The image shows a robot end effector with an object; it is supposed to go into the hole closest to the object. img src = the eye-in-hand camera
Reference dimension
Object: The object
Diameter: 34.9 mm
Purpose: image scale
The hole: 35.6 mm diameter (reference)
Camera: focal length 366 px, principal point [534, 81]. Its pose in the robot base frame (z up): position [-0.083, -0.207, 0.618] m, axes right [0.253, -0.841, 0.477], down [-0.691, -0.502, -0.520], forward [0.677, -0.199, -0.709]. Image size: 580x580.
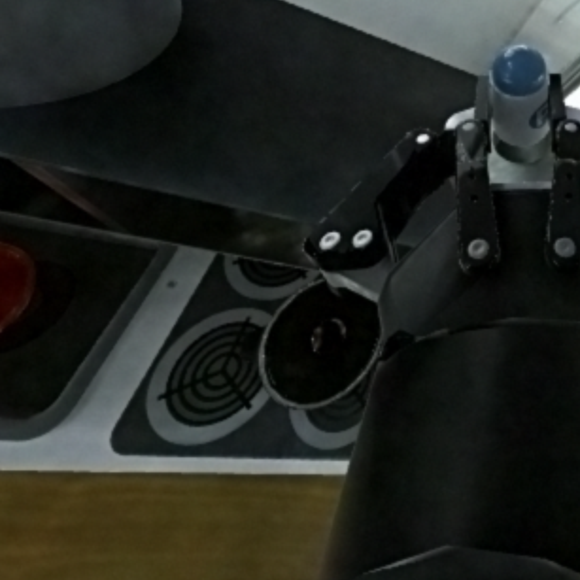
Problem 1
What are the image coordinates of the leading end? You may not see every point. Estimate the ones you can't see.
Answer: [521, 122]
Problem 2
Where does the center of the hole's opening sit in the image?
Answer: [522, 137]
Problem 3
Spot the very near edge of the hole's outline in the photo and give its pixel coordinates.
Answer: [522, 163]
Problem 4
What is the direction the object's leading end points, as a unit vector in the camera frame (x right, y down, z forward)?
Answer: [0.00, 0.62, 0.79]
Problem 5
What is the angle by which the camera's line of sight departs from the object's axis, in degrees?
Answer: 32°
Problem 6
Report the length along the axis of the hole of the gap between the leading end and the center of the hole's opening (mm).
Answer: 6 mm
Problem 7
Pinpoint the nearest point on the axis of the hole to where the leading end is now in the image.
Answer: [521, 131]
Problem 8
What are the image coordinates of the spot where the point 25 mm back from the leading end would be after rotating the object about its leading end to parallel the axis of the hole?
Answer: [521, 94]
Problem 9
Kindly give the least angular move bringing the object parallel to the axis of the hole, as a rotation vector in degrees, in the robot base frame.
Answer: [-1, 5, -3]
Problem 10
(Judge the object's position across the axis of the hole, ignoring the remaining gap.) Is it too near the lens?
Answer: No
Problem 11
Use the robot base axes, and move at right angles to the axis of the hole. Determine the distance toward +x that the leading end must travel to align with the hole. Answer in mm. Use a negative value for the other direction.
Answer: -7
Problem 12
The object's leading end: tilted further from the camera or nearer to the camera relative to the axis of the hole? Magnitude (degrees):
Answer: further, 6°
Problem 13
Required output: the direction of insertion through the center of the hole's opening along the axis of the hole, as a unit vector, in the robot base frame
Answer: [0.01, -0.48, -0.88]
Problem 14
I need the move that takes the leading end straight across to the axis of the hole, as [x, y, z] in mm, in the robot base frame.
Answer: [-6.5, -1.7, 0.9]
